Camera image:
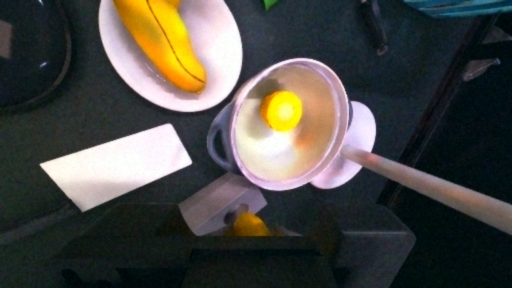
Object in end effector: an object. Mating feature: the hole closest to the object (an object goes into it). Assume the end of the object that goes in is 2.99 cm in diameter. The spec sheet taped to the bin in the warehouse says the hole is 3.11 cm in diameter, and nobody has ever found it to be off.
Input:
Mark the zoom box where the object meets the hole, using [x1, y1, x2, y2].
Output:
[190, 160, 290, 260]
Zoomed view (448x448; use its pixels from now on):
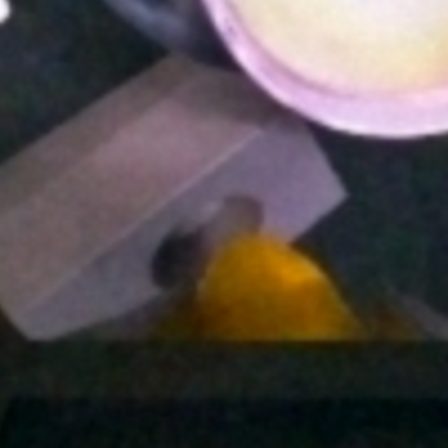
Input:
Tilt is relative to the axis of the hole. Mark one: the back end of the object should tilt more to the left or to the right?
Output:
right
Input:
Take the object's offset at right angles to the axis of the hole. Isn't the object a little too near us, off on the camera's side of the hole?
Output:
Yes
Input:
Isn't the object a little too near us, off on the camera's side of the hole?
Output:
Yes
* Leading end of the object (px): (239, 241)
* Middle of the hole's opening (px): (209, 243)
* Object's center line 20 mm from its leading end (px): (265, 329)
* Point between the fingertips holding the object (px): (282, 298)
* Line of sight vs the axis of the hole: 60°
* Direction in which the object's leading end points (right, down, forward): [-0.33, -0.56, 0.76]
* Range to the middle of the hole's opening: 18.7 cm
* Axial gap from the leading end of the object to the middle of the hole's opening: 10 mm
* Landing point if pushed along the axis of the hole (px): (220, 208)
